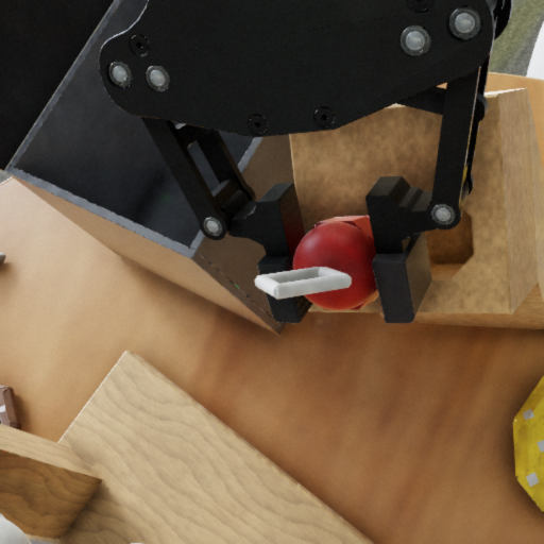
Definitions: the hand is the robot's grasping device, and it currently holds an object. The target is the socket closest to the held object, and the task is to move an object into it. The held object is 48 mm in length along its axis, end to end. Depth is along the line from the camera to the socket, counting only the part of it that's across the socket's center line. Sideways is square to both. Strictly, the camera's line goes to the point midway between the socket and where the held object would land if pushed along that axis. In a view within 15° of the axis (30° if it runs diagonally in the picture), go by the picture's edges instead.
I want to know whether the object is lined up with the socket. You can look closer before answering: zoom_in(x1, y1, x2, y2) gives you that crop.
zoom_in(190, 160, 490, 460)
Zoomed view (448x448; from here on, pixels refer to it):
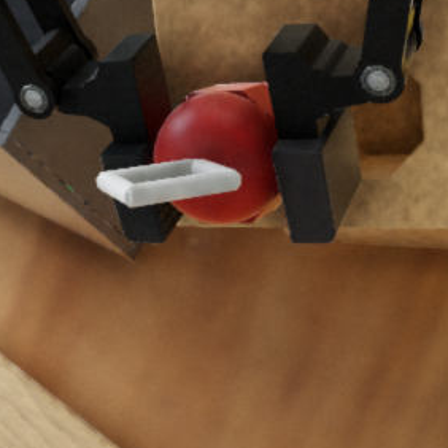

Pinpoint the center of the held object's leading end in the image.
[247, 146]

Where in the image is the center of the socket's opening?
[355, 114]

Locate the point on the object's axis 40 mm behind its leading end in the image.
[153, 186]

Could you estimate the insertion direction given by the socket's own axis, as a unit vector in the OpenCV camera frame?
[0.46, -0.23, 0.86]

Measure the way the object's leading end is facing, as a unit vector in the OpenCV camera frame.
[0.43, -0.16, 0.89]

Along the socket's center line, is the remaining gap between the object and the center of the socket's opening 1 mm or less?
No

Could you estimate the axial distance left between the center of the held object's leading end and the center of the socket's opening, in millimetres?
7.5 mm

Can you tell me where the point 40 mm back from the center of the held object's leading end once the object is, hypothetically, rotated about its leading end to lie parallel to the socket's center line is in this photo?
[144, 204]

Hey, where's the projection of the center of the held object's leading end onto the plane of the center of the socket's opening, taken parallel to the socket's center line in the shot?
[263, 137]

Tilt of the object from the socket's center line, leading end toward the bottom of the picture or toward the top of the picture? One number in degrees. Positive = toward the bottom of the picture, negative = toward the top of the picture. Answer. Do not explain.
2.2

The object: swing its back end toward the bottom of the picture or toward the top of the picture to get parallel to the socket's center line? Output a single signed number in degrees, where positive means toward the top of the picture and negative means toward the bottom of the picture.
-2.2

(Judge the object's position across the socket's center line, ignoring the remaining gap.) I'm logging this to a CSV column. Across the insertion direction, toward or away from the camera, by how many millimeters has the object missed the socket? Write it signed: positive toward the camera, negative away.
-17.1

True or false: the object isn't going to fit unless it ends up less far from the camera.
True

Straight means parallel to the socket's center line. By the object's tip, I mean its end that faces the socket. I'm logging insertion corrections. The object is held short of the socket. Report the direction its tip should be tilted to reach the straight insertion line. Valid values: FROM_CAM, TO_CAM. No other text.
TO_CAM

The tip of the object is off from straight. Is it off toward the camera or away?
away

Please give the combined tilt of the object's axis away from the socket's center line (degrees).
4.4 degrees
